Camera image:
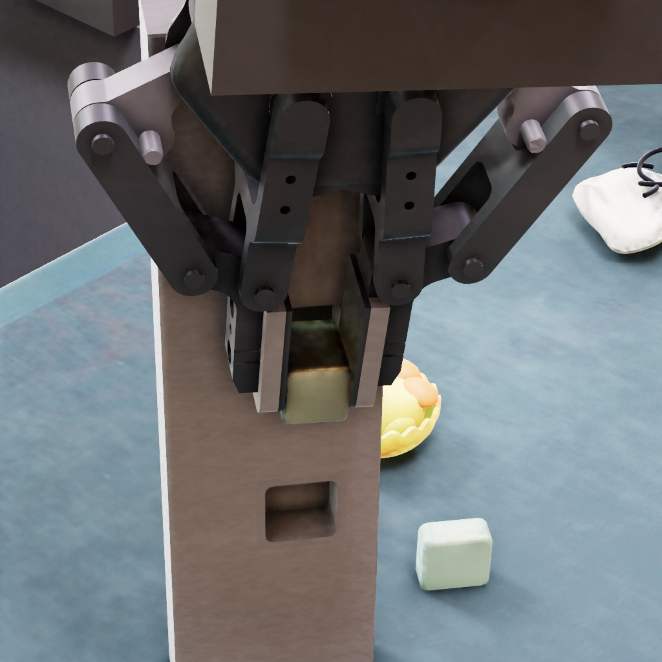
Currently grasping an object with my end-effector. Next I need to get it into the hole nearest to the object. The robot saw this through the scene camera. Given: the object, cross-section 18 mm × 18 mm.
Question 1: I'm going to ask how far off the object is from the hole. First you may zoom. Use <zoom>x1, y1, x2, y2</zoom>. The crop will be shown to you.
<zoom>240, 270, 370, 400</zoom>
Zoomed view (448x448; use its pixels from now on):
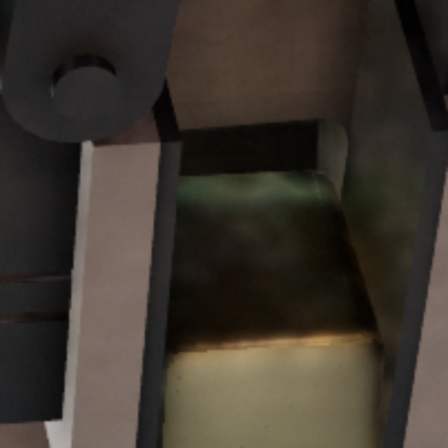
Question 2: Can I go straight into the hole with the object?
No. Roll the object 3° anticlockwise, as seen from its rear end. Then guide it straight in.
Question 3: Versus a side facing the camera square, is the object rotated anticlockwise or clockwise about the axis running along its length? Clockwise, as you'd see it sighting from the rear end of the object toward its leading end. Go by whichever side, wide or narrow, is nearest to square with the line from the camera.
clockwise
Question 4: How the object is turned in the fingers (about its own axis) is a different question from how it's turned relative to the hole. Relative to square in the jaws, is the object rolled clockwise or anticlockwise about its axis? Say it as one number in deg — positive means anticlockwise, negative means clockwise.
1
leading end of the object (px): (216, 262)
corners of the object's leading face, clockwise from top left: (109, 175), (335, 163), (320, 347), (98, 360)
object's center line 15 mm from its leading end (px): (248, 375)
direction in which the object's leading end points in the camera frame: [-0.18, -0.58, 0.80]
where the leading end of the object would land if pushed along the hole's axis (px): (210, 242)
